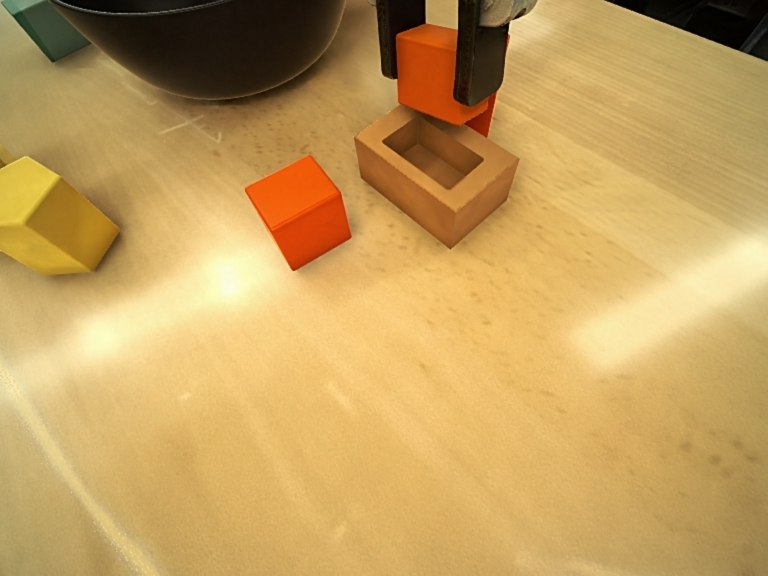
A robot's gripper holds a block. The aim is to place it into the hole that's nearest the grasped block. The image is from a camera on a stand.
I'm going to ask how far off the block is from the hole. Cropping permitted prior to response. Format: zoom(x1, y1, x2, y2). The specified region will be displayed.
zoom(320, 0, 580, 260)
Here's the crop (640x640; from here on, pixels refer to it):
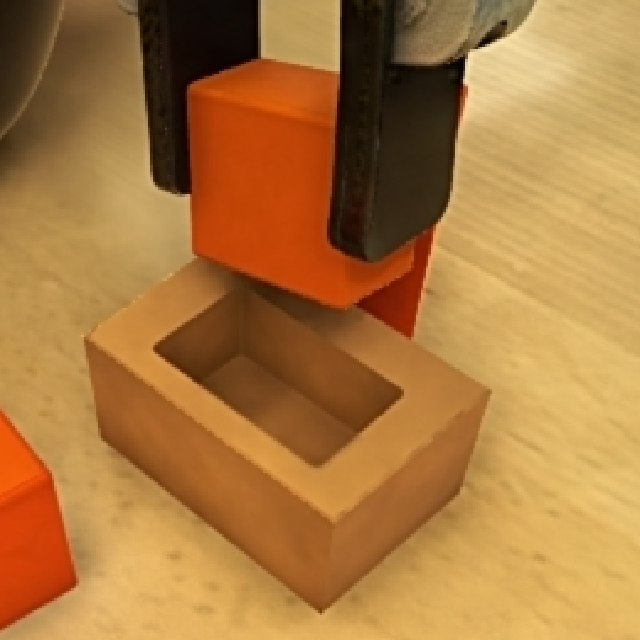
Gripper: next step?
Tilt the block's top 3° right and 15° to the near side, pivoting on its lower end. Shift the block 3 mm left and 18 mm to the near side. Then guide it straight in.
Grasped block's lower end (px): (298,264)
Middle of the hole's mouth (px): (275,370)
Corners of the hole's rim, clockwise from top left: (149,348), (240,283), (409,393), (316,469)
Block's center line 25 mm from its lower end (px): (300,107)
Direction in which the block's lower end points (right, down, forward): [0.10, 0.67, 0.74]
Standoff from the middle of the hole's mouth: 8 mm
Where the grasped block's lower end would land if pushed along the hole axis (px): (296,299)
